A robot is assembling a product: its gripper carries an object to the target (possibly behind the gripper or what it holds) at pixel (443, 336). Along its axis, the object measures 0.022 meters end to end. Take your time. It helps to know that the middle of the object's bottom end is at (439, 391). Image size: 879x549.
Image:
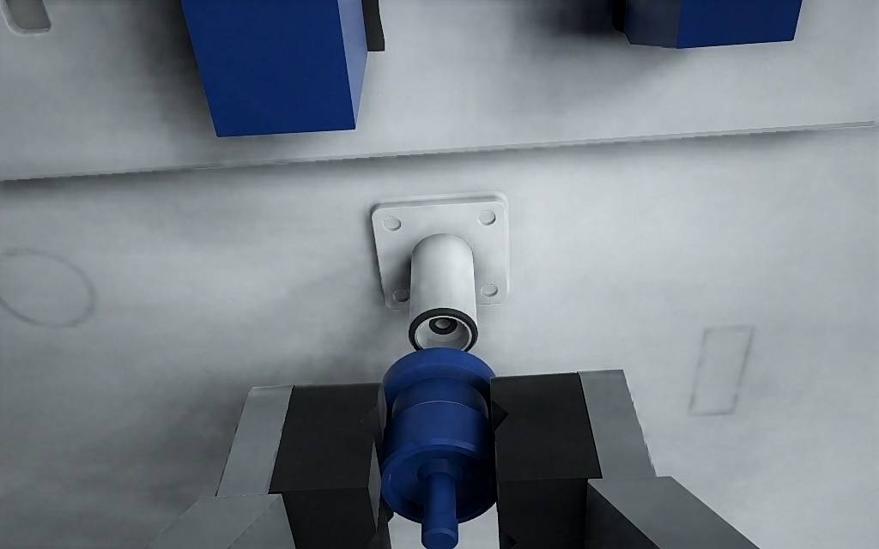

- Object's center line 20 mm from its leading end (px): (439, 525)
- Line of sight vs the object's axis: 42°
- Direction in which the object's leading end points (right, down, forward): [0.00, -0.55, 0.84]
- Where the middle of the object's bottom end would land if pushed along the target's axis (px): (439, 372)

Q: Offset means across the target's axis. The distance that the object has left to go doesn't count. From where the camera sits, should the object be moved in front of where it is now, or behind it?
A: in front

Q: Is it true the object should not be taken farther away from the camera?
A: Yes

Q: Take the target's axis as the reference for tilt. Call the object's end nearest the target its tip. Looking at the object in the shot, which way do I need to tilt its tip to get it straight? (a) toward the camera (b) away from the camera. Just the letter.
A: a
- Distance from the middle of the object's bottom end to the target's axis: 6.1 mm
